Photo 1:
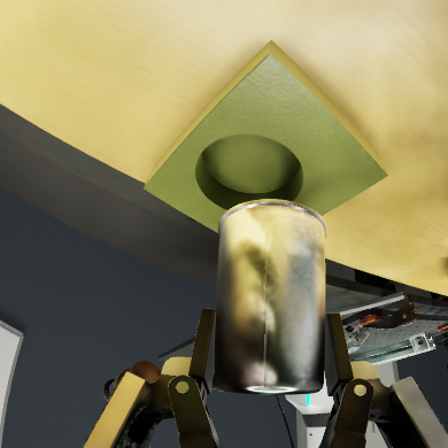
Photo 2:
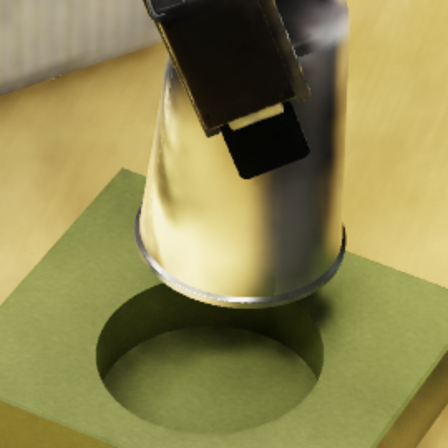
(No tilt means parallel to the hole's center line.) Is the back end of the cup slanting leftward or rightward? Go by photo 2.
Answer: It slants rightward.
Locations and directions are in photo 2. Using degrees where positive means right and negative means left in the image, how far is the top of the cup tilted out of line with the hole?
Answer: 4°
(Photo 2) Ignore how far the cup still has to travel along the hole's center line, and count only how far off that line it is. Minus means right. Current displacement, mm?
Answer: -9 mm
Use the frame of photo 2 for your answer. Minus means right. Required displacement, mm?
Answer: 9 mm
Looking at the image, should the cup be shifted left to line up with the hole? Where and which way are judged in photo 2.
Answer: Yes
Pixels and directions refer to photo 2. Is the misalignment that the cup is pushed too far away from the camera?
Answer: Yes
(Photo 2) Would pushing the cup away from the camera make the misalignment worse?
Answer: Yes
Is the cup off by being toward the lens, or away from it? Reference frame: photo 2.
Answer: Away from the lens, 19 mm.
